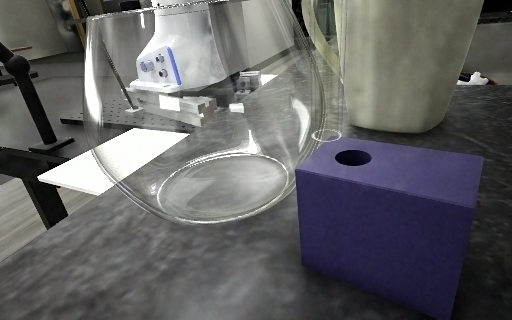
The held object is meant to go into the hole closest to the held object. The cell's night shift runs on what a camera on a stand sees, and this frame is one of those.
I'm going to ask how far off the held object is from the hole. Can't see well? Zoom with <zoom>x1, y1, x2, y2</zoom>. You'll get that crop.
<zoom>230, 0, 430, 200</zoom>
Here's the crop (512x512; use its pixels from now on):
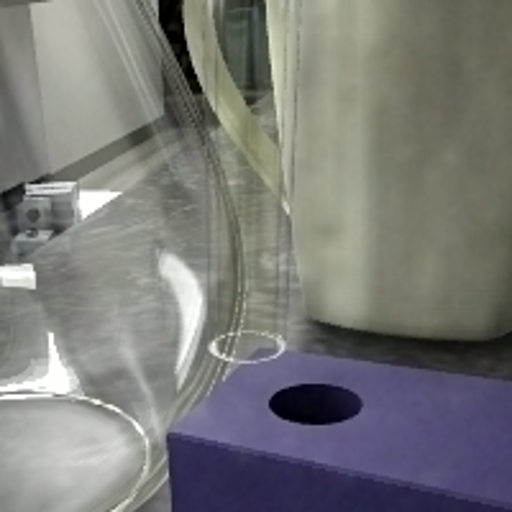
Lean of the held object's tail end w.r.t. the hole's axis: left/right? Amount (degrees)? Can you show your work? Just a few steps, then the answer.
Lower end at (246, 346)
30 mm back along its center line: (249, 108)
If it were straight, that would be at (241, 106)
The difference has a component of 9.0 px right
At about 8.99 px/mm, that's 9.0 / 8.99 = 1.0 mm
Its tail end leans asin(1.0 / 30) = 2° that way, so its lower end points left
Final answer: Right, 2°
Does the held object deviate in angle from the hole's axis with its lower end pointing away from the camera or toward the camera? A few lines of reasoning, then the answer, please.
Lower end at (246, 346)
30 mm back along its center line: (249, 108)
If it were straight, that would be at (241, 106)
The difference has a component of 1.9 px toward the camera
At about 1.34 px/mm, that's 1.9 / 1.34 = 1.4 mm
Its tail end leans asin(1.4 / 30) = 3° that way, so its lower end points away from the camera
Final answer: Away
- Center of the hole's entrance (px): (315, 403)
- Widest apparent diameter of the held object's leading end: 79 px
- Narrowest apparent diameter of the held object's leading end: 34 px
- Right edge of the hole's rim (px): (362, 403)
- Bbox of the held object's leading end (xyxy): [207, 330, 286, 364]
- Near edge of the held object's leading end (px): (245, 364)
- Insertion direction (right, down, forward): [0.12, 0.89, 0.45]
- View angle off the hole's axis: 63°
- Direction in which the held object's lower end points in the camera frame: [0.10, 0.86, 0.50]
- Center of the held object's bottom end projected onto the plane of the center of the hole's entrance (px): (247, 405)
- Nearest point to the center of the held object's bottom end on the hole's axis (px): (316, 343)
